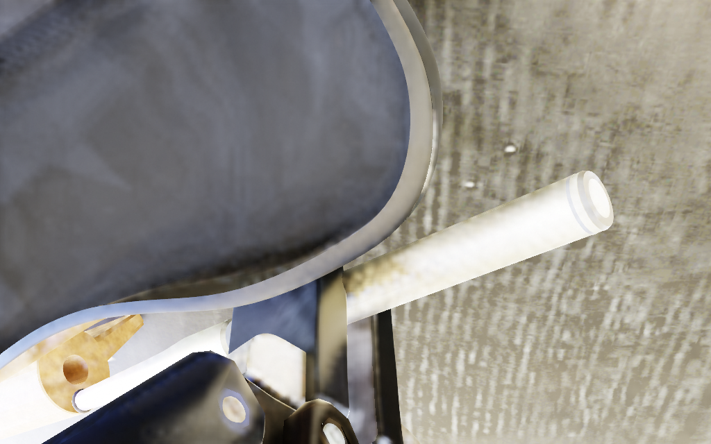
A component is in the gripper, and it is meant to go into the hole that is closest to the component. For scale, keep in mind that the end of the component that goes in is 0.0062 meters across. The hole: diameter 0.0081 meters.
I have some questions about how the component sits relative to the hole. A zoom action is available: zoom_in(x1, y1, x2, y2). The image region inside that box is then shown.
zoom_in(0, 194, 250, 444)
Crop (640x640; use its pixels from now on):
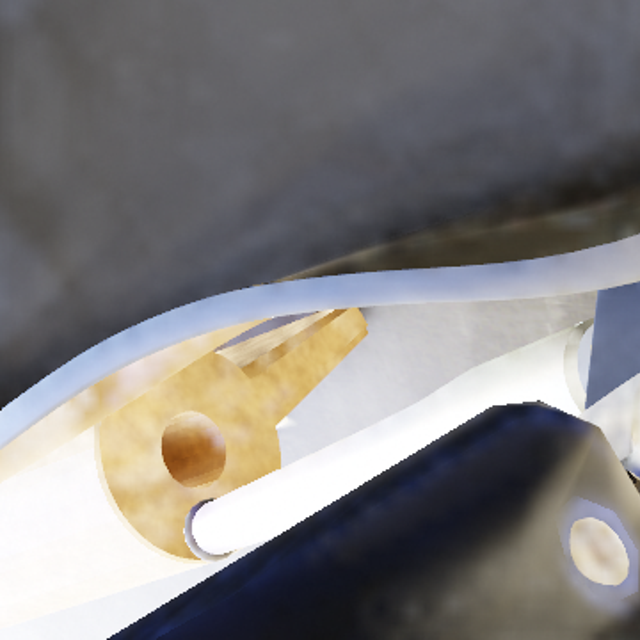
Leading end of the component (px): (210, 530)
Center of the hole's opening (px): (194, 450)
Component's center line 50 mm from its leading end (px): (540, 402)
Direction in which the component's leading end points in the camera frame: [-0.74, 0.34, 0.58]
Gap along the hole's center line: 10.0 mm
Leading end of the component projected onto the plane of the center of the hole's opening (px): (144, 552)
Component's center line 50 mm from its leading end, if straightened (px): (597, 404)
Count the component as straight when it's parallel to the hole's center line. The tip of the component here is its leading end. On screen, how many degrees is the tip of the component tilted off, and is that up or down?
2.1°, down
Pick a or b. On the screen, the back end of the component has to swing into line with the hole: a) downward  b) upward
a
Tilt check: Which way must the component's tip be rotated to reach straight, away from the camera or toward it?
The tip must be rotated 7.3° toward the camera.
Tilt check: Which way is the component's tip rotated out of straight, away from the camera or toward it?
The tip is rotated 7.3° away from the camera.
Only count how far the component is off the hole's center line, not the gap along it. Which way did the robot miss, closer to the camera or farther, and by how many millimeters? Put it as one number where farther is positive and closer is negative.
-9.4 mm
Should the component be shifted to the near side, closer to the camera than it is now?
No
